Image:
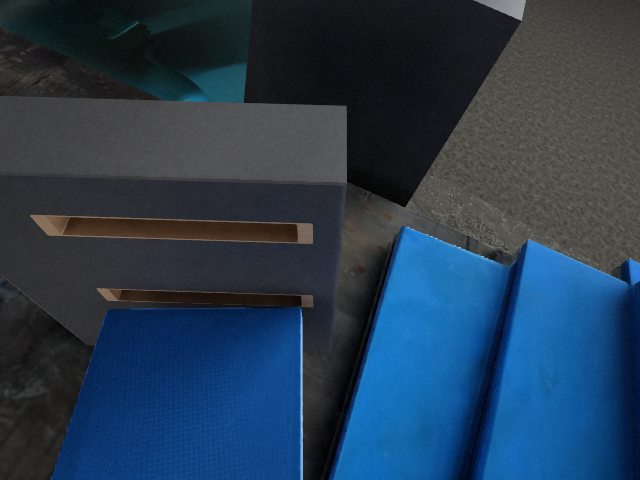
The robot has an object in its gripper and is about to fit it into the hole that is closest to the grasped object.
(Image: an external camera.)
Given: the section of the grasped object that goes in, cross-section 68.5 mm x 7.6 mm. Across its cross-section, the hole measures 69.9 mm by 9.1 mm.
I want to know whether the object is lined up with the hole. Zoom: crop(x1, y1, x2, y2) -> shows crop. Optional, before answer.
crop(0, 130, 350, 480)
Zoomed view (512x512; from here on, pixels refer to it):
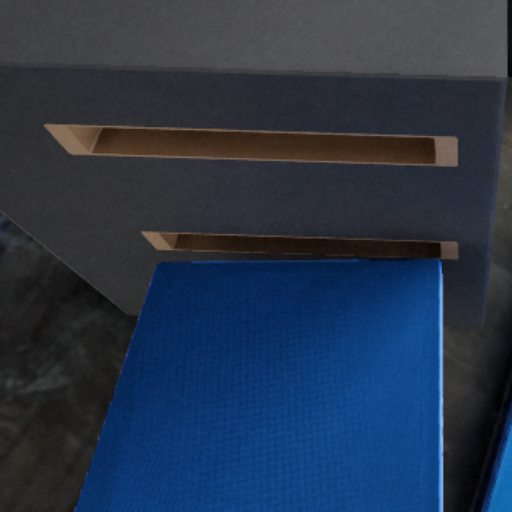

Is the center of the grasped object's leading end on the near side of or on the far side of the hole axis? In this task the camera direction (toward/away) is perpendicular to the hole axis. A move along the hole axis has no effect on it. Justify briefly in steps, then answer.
Leading end at [304, 263], hole at [303, 245]
Gap along the axis ≈ 6.2 mm
Pushed straight in, it lands at [308, 240]
Its miss has a component of 5.9 px to the near side
Scale that way ≈ 1.71 px/mm
Offset = 5.9 / 1.71 = 3.5 mm
=> Near side

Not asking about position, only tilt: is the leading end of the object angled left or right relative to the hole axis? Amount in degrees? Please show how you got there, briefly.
Leading end at [304, 263]
30 mm back along its center line: [283, 391]
If it were straight, that would be at [280, 390]
The difference has a component of 3.0 px right
At about 4.73 px/mm, that's 3.0 / 4.73 = 0.6 mm
Its tail end leans asin(0.6 / 30) = 1° that way, so its leading end points left
=> 1° left
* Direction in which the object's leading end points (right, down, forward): [0.01, -0.83, 0.55]
